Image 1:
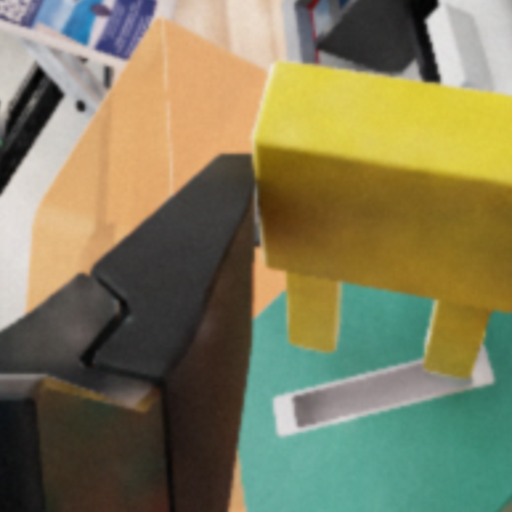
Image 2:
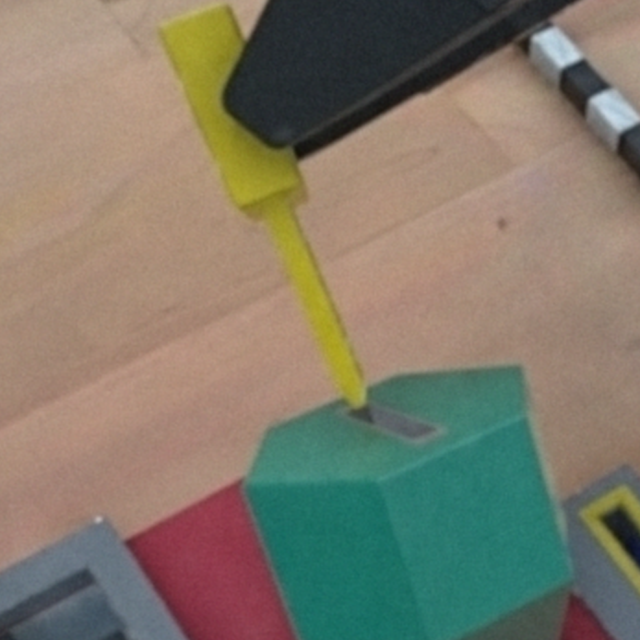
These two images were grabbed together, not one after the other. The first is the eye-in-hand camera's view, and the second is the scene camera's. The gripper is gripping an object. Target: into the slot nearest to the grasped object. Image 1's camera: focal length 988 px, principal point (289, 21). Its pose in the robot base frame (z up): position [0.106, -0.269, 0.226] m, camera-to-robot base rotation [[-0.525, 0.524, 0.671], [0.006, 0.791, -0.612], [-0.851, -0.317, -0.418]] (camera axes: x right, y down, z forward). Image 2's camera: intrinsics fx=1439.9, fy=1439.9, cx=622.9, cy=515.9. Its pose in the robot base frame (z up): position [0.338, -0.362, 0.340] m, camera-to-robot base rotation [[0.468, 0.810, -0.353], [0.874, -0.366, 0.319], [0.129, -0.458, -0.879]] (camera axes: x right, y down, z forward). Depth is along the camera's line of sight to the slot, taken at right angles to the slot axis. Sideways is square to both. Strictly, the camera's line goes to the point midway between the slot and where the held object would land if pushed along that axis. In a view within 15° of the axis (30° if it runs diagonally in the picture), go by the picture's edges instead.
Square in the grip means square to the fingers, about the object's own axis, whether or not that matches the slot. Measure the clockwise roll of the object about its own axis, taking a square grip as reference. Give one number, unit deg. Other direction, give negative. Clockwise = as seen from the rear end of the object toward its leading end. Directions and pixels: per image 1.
10

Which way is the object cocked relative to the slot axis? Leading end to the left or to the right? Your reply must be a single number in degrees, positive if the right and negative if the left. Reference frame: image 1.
-13

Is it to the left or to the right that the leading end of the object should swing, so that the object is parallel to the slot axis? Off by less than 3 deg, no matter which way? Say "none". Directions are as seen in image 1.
Right

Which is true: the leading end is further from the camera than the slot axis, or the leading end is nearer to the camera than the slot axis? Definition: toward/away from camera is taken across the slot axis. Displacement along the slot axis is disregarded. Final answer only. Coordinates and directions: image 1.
Further

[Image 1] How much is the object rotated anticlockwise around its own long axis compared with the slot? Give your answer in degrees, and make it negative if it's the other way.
-21
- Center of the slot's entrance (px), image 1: (381, 390)
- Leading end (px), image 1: (379, 357)
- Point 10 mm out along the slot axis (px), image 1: (367, 368)
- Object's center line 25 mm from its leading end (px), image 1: (389, 281)
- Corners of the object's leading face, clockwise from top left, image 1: (298, 333), (464, 365), (463, 382), (294, 350)
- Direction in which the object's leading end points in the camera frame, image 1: [0.02, 0.65, 0.76]
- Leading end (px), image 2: (360, 402)
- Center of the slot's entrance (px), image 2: (388, 420)
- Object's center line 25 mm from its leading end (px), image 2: (297, 255)
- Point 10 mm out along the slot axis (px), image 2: (370, 363)
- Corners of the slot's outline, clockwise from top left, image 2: (342, 413), (367, 403), (439, 428), (412, 440)
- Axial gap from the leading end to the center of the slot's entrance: 4.3 mm
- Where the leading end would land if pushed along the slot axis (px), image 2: (368, 426)
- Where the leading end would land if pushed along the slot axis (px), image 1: (384, 367)

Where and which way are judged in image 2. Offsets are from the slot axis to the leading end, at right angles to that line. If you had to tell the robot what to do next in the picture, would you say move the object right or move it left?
I'd say move it right.

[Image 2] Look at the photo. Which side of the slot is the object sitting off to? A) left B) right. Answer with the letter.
A

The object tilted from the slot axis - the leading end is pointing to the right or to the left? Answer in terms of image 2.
Right

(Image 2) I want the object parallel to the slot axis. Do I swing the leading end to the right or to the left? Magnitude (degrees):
5 deg left
